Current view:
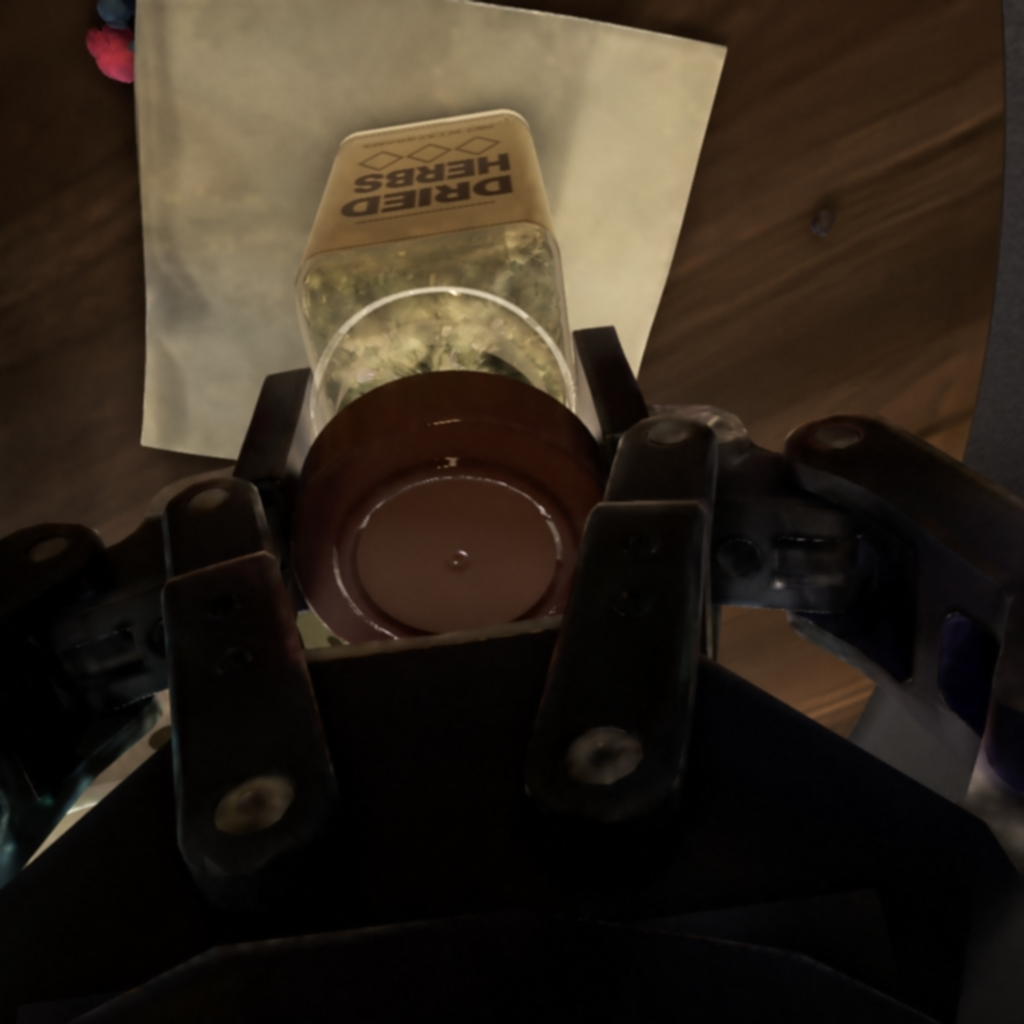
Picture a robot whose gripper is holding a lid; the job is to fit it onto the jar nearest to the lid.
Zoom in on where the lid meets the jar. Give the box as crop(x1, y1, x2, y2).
crop(270, 110, 840, 680)
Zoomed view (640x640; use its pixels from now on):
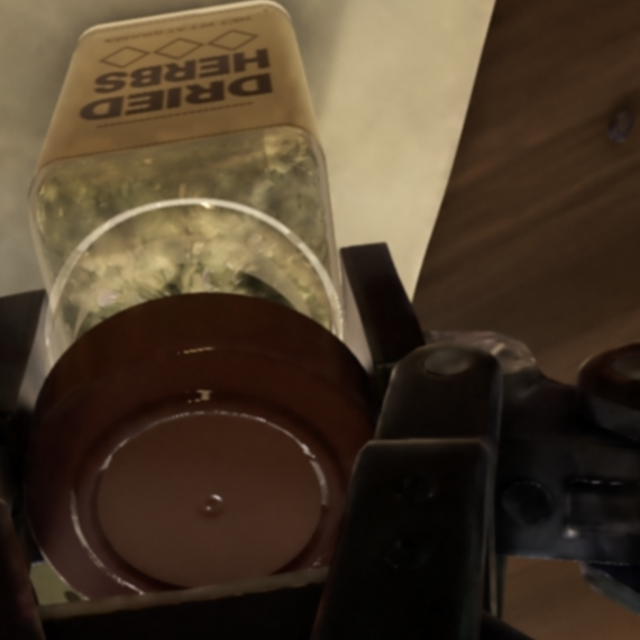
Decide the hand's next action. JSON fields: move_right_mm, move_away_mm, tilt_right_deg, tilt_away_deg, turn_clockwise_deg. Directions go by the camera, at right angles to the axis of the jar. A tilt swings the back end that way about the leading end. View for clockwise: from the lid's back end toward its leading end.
{"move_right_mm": -1.7, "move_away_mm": -7.2, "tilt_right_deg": -1, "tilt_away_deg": -2, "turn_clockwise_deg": 0}
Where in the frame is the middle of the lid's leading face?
[208, 445]
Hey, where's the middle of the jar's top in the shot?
[195, 376]
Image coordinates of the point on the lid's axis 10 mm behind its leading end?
[210, 493]
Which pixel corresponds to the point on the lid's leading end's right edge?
[382, 443]
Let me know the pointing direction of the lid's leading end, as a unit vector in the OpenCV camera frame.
[-0.06, -0.59, 0.80]
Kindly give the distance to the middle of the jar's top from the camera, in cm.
15.2 cm
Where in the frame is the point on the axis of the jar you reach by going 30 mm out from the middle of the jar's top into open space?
[194, 518]
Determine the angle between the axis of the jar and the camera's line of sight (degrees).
30
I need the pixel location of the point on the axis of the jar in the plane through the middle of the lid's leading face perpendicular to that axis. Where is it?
[195, 396]
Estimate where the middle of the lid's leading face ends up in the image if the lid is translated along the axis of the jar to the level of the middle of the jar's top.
[208, 424]
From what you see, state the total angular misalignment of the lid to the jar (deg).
2
